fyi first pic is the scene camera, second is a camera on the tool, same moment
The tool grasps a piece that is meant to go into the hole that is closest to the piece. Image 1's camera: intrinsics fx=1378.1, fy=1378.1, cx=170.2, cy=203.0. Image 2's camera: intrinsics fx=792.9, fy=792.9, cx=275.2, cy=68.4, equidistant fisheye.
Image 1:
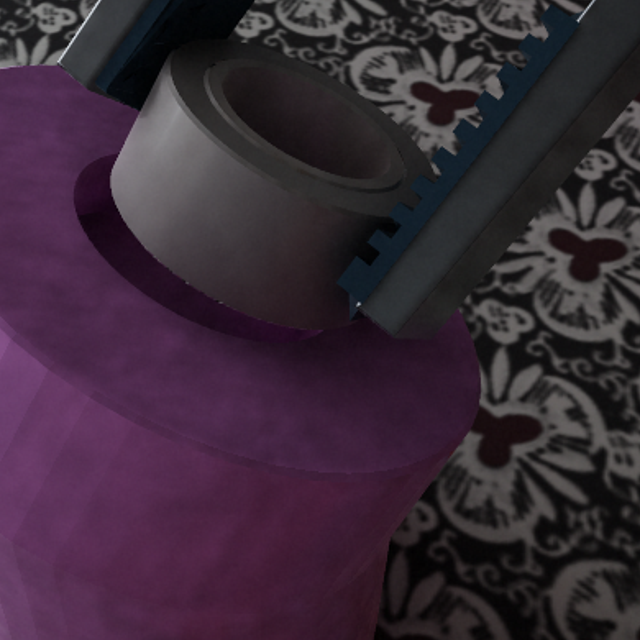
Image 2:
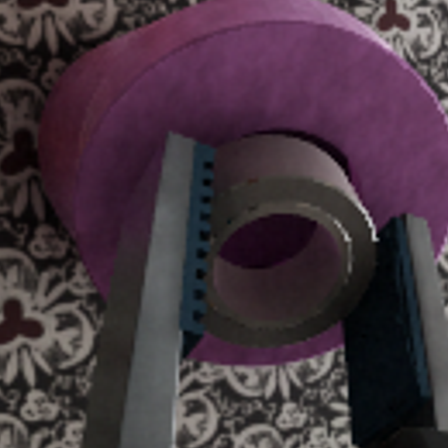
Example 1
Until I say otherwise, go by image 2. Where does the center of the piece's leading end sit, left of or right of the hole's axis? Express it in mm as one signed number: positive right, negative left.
-3
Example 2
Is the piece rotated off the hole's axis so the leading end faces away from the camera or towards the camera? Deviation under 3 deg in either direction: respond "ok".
ok
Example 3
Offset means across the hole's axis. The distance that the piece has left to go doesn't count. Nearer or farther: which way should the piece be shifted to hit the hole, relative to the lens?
Farther
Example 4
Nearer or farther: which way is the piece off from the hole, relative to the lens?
Nearer
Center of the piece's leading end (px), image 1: [243, 232]
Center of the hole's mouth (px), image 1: [208, 241]
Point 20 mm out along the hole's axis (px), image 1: [273, 125]
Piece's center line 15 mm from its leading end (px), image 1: [293, 144]
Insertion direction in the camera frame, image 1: [-0.41, 0.77, 0.48]
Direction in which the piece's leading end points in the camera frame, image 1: [-0.41, 0.78, 0.47]
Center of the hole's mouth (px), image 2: [274, 214]
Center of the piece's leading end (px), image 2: [261, 220]
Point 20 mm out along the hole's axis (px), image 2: [292, 264]
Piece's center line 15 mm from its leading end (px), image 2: [274, 258]
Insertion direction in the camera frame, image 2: [-0.18, -0.32, 0.93]
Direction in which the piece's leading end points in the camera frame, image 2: [-0.18, -0.32, 0.93]
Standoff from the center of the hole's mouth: 5 mm
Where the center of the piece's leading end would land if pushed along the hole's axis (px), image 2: [258, 209]
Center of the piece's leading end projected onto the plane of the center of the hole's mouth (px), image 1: [228, 258]
